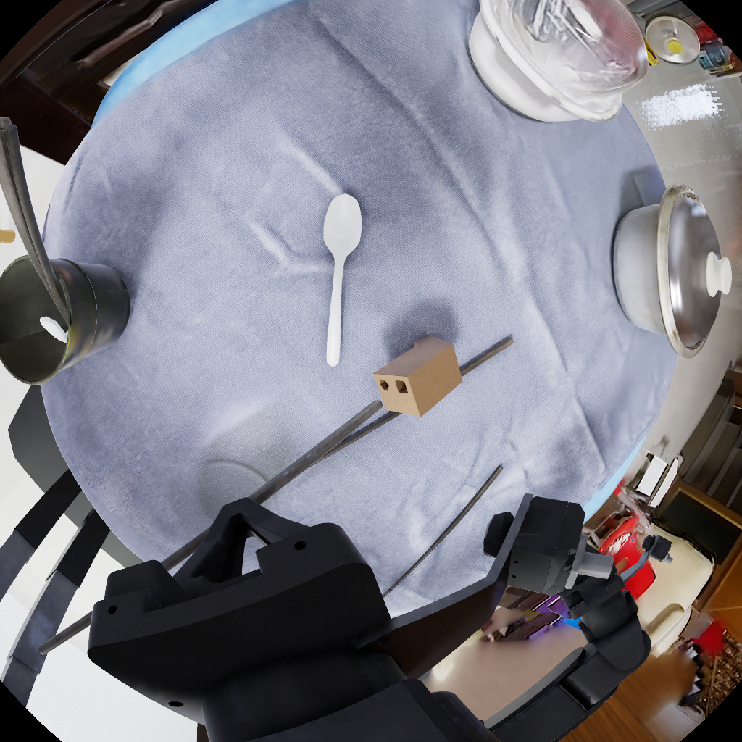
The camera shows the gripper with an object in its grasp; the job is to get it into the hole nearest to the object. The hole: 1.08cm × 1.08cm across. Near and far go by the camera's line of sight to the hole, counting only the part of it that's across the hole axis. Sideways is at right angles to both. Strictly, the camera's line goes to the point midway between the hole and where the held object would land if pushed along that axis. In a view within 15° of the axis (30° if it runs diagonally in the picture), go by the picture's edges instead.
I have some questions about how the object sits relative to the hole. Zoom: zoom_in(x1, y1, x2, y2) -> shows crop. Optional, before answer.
zoom_in(330, 340, 440, 450)
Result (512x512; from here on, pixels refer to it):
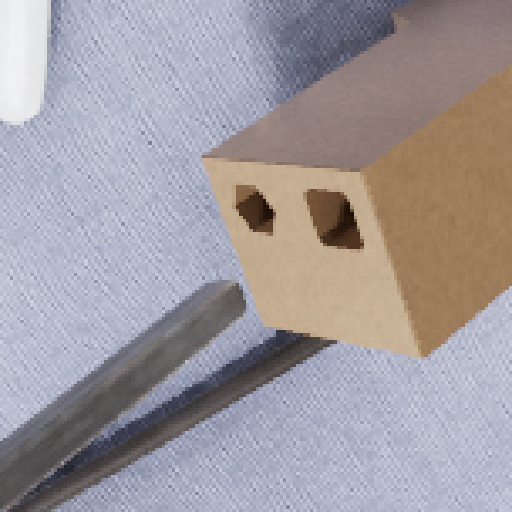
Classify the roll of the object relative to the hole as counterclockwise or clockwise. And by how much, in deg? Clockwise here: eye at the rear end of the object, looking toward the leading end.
Can't tell exactly from this view: probably between 5 degrees clockwise and 32 degrees counterclockwise. A closer look or another angle would help.
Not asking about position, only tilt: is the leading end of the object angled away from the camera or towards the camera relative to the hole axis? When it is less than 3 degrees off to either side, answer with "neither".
Away
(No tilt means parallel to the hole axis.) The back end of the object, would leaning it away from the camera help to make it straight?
Yes
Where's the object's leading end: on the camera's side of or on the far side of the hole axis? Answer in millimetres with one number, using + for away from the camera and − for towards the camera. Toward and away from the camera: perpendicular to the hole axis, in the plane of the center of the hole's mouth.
-6.6
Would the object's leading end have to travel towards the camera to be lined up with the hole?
No
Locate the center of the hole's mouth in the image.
(333, 219)
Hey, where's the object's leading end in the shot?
(233, 292)
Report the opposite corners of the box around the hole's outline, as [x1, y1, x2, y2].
[300, 187, 366, 251]
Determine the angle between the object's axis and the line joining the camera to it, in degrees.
47
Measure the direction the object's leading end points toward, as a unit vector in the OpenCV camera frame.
[0.59, -0.40, 0.70]
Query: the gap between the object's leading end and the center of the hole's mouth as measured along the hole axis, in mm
26.9
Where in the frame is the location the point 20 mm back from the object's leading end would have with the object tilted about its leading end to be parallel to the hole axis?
(133, 363)
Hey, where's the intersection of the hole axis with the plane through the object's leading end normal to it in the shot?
(214, 304)
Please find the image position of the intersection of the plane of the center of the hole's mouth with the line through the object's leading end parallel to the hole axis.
(353, 206)
